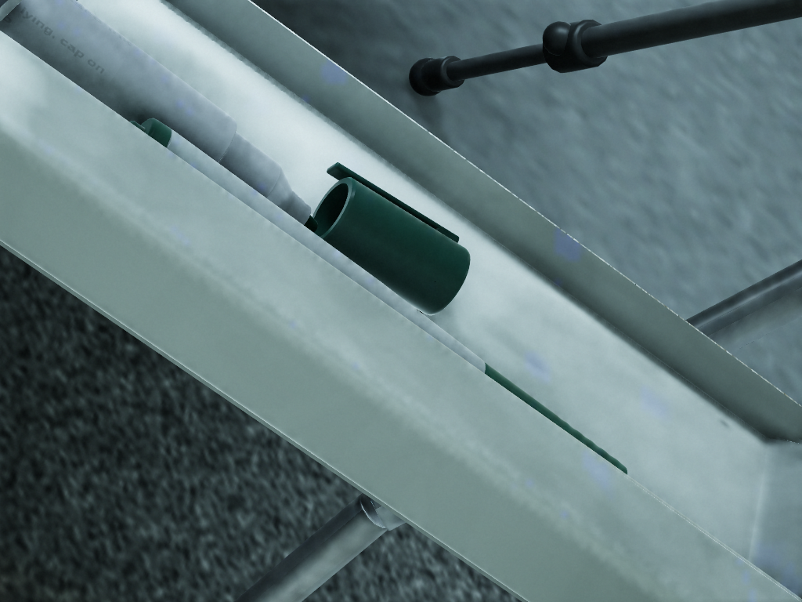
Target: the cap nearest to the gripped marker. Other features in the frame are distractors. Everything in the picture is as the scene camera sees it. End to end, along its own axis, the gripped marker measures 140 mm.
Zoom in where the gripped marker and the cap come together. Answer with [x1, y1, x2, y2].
[190, 120, 410, 340]
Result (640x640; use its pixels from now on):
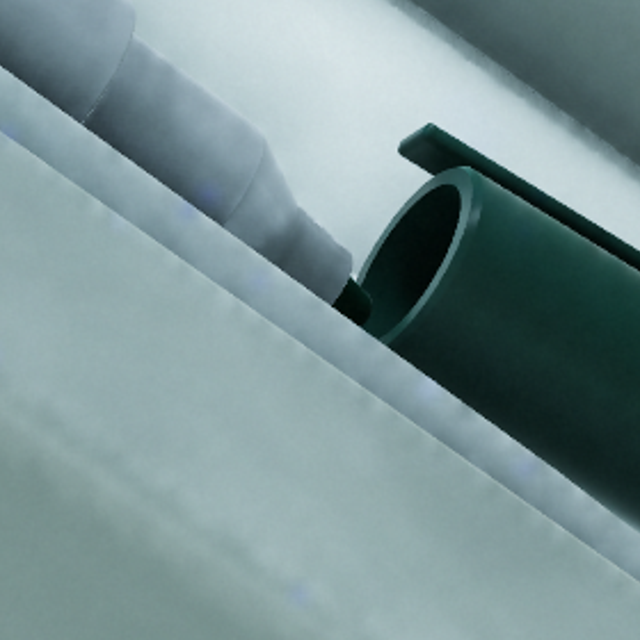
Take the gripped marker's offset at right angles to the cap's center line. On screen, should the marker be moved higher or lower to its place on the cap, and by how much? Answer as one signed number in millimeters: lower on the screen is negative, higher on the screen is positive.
+5.3 mm
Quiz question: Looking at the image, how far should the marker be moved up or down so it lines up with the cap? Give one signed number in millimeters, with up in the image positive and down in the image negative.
+5.3 mm
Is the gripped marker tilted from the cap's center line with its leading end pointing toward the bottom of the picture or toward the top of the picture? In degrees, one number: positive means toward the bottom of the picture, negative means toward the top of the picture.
+5
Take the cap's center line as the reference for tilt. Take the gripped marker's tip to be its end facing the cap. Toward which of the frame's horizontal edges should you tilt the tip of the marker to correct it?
Toward the top edge
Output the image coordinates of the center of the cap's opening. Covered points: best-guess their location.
x=406, y=263
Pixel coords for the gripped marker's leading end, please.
x=365, y=319
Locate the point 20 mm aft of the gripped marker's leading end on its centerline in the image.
x=164, y=169
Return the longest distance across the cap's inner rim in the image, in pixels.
182
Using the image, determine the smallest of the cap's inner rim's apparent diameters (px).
62
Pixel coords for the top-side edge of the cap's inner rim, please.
x=454, y=184
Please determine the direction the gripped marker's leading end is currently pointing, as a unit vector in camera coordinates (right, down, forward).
[0.74, 0.55, 0.38]
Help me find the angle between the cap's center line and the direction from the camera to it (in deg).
70
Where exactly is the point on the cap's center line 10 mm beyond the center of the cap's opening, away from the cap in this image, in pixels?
x=299, y=198
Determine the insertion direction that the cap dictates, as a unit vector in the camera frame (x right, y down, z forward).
[0.80, 0.48, 0.37]
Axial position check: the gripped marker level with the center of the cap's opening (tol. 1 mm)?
Yes
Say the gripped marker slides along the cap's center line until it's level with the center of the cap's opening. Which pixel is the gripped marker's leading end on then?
x=373, y=324
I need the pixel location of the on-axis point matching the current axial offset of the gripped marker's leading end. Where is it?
x=398, y=258
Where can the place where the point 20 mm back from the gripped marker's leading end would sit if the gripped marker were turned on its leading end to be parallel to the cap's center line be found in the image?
x=150, y=189
